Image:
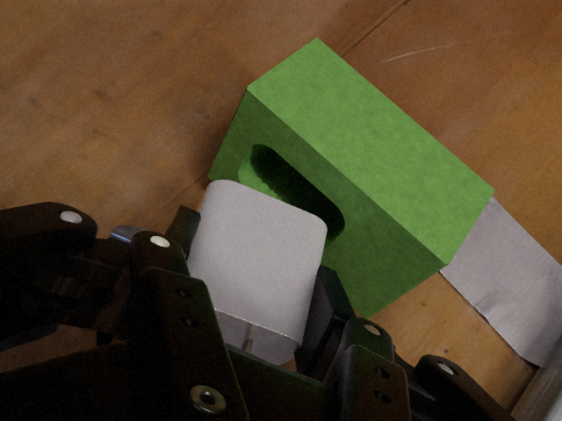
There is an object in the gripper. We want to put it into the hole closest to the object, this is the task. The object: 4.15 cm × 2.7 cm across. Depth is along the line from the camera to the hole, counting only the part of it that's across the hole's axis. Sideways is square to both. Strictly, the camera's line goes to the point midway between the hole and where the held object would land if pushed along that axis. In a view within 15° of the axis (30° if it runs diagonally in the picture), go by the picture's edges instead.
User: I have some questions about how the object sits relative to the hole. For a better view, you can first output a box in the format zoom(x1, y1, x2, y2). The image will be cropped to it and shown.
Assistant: zoom(90, 121, 390, 421)
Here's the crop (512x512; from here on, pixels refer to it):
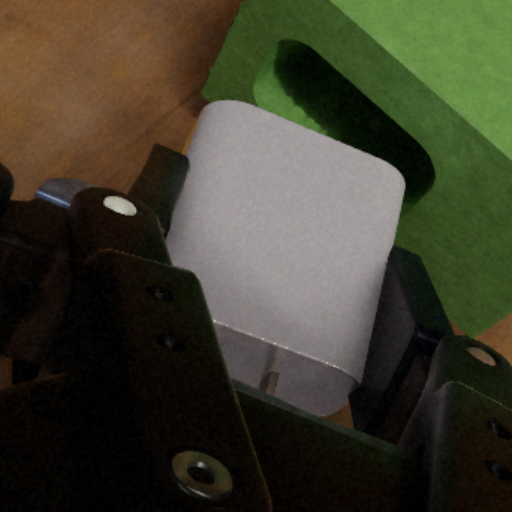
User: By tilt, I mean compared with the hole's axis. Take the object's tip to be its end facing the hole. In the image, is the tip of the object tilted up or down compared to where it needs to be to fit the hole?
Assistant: up
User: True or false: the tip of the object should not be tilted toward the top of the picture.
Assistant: True
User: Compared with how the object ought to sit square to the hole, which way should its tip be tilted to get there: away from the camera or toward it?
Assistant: Toward it
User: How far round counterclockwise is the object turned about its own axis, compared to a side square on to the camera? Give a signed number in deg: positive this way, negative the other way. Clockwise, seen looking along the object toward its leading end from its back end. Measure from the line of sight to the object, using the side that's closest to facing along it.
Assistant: -11
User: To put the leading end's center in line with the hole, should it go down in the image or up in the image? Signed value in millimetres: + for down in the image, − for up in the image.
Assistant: 1.5
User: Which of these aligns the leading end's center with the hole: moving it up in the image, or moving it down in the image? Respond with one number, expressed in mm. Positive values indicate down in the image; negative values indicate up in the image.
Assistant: 1.5
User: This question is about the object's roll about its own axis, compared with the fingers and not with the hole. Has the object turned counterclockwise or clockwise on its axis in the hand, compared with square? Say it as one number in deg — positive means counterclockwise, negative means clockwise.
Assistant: 0
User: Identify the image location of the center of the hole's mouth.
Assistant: (339, 132)
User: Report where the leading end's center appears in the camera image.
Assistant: (294, 166)
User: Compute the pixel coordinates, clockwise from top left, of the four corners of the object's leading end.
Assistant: (212, 87), (420, 174), (363, 233), (177, 158)
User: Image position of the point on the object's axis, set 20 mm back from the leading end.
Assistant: (267, 254)
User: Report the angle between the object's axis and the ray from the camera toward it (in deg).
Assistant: 57
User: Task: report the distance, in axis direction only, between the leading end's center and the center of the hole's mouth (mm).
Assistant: 13.9
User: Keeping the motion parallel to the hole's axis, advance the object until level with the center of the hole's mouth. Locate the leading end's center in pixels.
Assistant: (334, 126)
